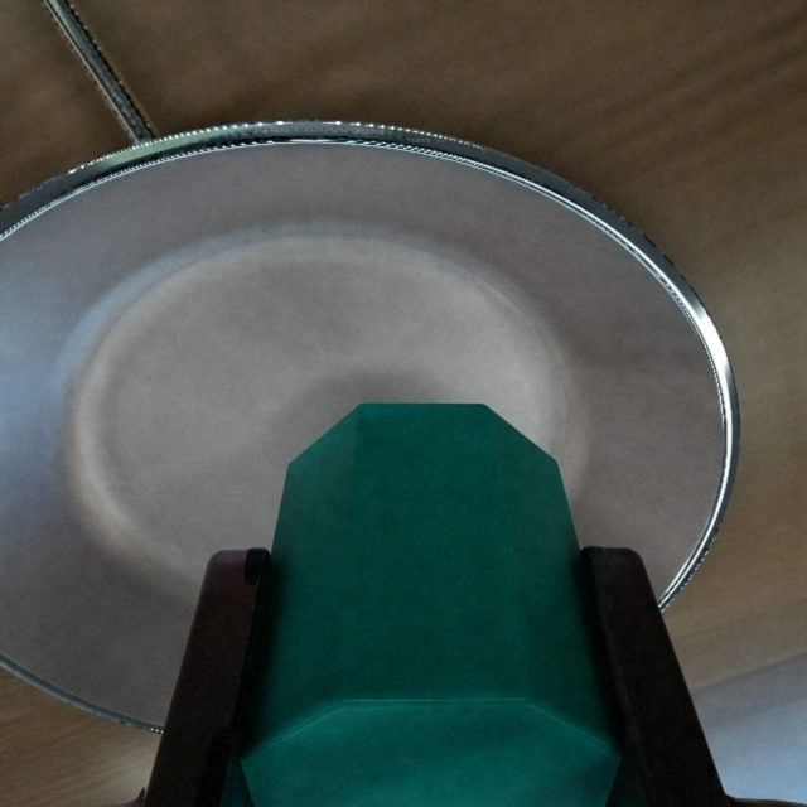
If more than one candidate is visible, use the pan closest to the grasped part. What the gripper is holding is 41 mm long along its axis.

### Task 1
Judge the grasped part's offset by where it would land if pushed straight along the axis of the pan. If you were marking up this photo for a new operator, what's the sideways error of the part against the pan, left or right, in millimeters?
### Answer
Right, 14.4 mm
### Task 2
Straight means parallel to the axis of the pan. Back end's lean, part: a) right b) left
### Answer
b
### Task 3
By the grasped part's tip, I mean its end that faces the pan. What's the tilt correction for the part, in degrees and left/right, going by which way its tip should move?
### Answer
4.9° left
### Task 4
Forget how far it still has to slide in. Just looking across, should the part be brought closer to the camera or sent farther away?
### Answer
farther away
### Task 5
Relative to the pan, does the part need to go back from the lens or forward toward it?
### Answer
Back from the lens, 16.4 mm.
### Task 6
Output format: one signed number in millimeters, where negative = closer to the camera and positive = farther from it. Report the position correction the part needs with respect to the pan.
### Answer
16.4
